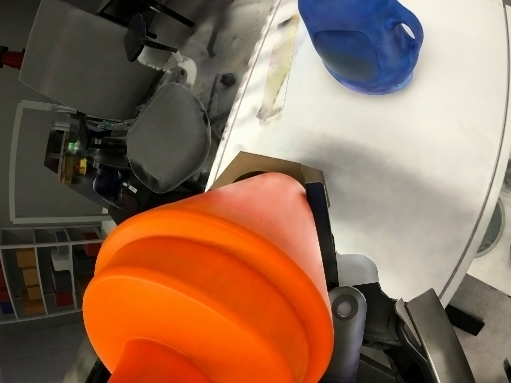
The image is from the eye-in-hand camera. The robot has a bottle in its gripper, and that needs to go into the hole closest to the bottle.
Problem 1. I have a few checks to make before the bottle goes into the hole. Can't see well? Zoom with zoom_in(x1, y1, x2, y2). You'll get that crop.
zoom_in(120, 100, 390, 370)
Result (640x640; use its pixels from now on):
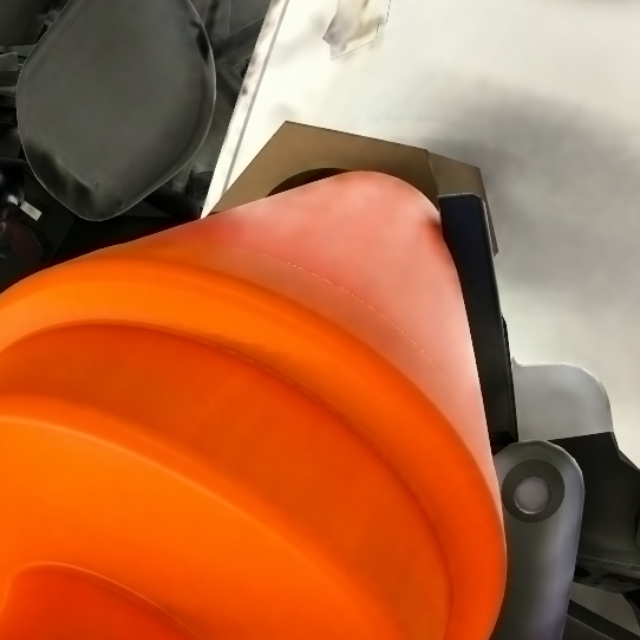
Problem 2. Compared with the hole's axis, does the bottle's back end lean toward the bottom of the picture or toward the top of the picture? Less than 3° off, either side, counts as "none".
none
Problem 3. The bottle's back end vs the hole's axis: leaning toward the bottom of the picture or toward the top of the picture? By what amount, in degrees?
1° down
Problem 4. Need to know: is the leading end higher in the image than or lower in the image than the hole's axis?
higher
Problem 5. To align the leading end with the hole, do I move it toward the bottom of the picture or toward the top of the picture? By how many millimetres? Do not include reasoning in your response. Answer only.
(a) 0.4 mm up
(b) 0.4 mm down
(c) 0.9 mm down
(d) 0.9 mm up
c
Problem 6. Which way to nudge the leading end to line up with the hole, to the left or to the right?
left
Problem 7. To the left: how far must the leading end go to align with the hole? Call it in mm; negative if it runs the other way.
8.0
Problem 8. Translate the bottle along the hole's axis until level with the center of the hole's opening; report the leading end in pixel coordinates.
(367, 253)
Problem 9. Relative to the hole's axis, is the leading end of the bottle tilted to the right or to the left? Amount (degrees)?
0°
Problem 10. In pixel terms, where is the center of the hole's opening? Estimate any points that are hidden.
(329, 257)
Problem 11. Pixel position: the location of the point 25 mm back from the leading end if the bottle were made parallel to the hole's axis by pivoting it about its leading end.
(346, 289)
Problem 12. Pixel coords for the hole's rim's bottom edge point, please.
(329, 341)
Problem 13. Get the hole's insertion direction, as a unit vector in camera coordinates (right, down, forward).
[0.18, -0.11, 0.98]
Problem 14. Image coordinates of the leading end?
(364, 259)
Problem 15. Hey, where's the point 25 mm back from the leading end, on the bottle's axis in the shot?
(345, 292)
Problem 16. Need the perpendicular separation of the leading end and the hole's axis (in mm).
8.0
